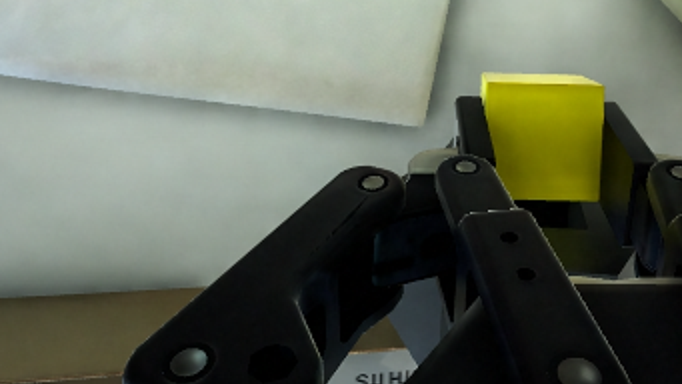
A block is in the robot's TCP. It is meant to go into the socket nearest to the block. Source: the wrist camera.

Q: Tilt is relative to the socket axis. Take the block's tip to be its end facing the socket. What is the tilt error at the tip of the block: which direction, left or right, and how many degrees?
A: Right, 3°
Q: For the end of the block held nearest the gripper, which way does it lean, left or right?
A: left
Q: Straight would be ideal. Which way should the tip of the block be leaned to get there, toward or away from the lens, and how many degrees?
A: Away from the lens, 12°
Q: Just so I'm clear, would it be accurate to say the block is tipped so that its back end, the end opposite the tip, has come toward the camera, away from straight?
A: No
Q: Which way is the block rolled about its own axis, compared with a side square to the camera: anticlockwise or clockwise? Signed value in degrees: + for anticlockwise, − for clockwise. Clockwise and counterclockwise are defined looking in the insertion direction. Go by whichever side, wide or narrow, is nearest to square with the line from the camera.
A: 8
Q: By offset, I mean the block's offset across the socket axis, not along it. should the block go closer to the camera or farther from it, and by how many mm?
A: farther from the camera, 6.1 mm
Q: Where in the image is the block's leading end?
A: x=534, y=185
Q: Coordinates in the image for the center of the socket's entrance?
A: x=521, y=195
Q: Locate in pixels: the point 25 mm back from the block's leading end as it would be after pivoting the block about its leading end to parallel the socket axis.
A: x=542, y=98
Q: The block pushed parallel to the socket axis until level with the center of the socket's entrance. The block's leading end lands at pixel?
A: x=532, y=207
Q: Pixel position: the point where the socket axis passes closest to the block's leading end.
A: x=523, y=174
